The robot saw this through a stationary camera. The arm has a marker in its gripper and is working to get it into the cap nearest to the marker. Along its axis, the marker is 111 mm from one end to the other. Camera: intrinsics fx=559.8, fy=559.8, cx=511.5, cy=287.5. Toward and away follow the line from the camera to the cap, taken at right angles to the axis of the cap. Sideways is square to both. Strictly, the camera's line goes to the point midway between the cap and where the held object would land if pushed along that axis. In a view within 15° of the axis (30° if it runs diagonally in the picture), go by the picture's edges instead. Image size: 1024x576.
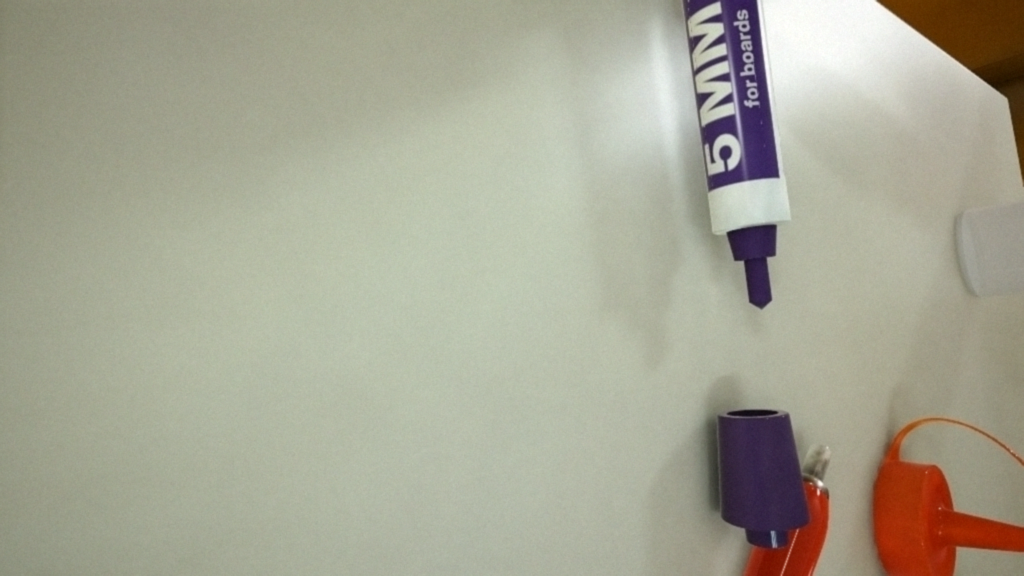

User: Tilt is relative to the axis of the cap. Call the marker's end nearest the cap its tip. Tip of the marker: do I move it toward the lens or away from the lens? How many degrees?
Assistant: Toward the lens, 3.8°
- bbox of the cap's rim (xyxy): [726, 409, 778, 416]
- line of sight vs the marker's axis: 87.6°
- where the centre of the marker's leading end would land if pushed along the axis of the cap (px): (774, 413)
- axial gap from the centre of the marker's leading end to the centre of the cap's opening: 24 mm
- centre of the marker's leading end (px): (761, 309)
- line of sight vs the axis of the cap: 82.0°
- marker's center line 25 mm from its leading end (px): (747, 203)
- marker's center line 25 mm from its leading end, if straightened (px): (748, 204)
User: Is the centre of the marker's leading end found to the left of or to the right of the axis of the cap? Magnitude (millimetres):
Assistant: right, 5 mm
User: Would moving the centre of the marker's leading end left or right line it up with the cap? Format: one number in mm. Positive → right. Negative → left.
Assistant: -5
